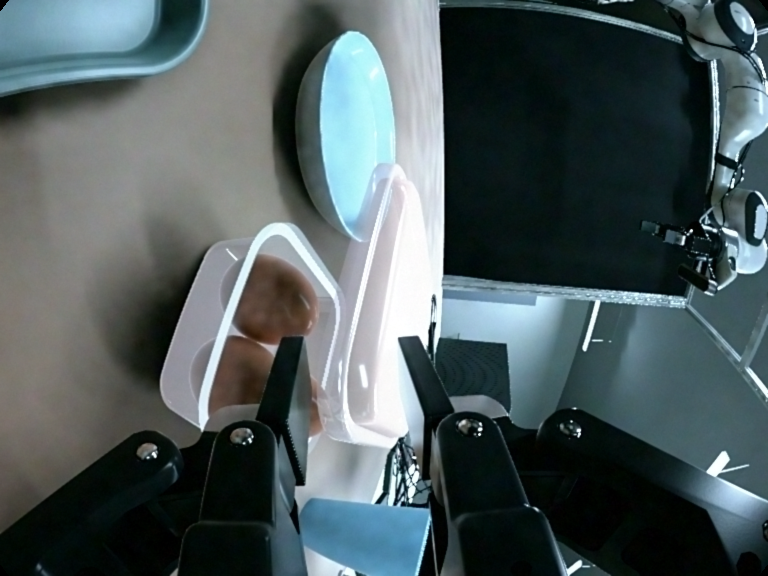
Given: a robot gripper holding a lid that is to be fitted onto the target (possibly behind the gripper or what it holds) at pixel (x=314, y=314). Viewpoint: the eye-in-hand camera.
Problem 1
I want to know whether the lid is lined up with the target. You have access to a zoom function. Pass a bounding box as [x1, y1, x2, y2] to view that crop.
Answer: [130, 60, 600, 530]
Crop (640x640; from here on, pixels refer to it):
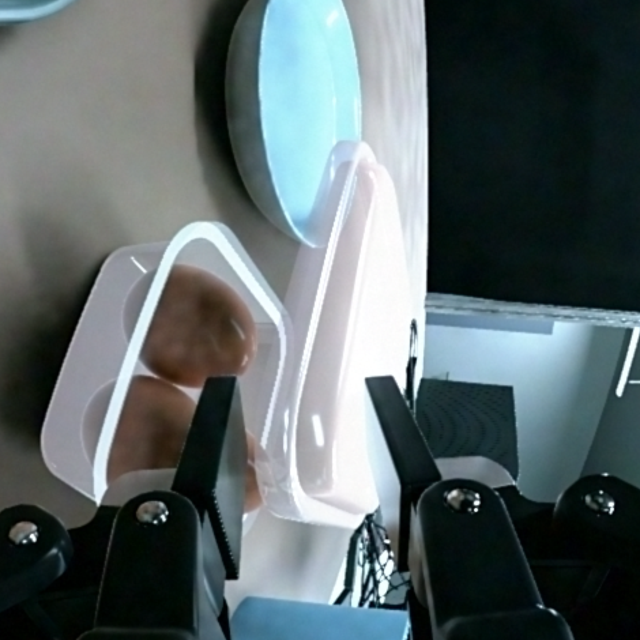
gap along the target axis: 30.7 mm
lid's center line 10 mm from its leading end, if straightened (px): x=380, y=359

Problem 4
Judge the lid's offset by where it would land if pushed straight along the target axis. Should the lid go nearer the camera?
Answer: Yes

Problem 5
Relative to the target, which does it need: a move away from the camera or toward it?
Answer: toward
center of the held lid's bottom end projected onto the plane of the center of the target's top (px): x=255, y=345

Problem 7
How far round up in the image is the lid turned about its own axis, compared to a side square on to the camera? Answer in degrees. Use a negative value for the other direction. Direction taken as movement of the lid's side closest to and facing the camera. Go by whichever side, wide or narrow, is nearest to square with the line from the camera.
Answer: 23
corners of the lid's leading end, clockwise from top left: x=344, y=106, x=389, y=301, x=349, y=530, x=231, y=505
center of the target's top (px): x=251, y=346

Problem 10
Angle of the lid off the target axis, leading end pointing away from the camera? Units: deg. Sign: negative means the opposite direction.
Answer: 0
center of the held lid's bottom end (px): x=347, y=356

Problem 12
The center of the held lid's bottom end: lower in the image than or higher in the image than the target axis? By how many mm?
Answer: higher, 0.6 mm

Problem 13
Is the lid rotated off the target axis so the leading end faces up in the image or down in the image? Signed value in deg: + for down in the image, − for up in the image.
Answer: 1

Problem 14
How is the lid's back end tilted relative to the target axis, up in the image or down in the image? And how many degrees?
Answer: up, 1°
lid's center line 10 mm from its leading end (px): x=380, y=358
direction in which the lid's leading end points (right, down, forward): [-0.96, -0.06, 0.26]
